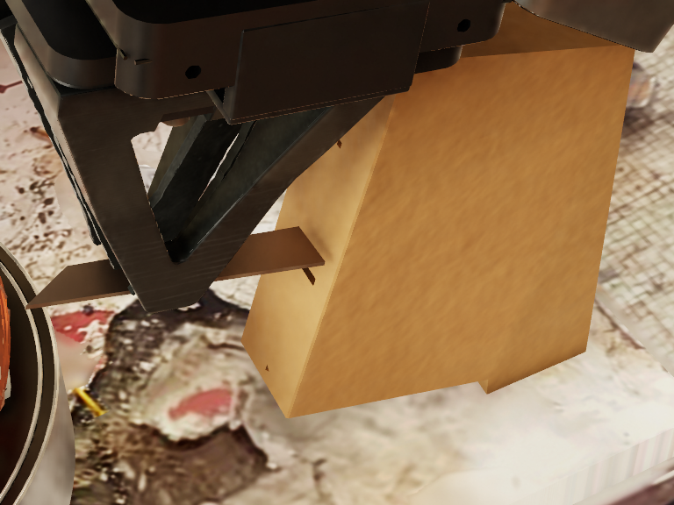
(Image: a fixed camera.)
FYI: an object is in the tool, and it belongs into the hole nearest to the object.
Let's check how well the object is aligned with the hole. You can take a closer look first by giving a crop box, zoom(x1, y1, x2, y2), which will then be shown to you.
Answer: zoom(200, 150, 390, 340)
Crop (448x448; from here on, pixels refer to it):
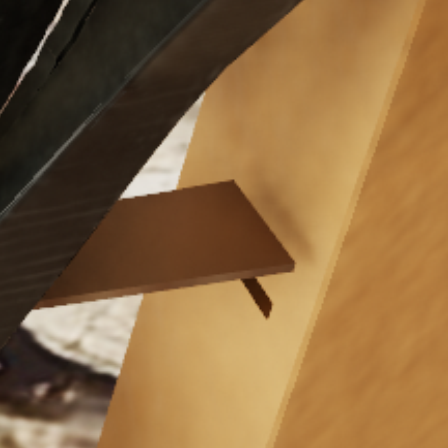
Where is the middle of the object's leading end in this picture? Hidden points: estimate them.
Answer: [263, 225]
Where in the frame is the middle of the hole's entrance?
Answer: [239, 264]
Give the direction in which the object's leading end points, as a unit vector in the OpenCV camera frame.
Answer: [0.86, -0.15, 0.49]
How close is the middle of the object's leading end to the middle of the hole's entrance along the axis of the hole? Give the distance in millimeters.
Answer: 2 mm
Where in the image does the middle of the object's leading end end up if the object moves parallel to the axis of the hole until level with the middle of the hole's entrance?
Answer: [287, 221]
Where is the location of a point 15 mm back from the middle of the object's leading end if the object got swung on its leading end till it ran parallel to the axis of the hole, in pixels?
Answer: [114, 245]
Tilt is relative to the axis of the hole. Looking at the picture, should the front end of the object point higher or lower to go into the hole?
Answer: lower
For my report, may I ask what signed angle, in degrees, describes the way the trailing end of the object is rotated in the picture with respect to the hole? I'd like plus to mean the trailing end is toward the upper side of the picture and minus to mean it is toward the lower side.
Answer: -2°
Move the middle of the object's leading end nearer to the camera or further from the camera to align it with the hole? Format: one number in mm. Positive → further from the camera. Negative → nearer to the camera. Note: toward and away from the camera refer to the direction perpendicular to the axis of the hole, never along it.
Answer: 10
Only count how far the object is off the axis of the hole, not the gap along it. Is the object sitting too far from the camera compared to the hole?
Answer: No
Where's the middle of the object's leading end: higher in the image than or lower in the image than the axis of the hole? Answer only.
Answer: Higher
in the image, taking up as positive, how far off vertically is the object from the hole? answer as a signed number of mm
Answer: +3 mm
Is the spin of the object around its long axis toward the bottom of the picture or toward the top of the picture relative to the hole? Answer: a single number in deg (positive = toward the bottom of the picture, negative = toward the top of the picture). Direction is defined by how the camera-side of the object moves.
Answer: -2
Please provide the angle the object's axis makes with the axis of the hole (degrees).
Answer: 2°
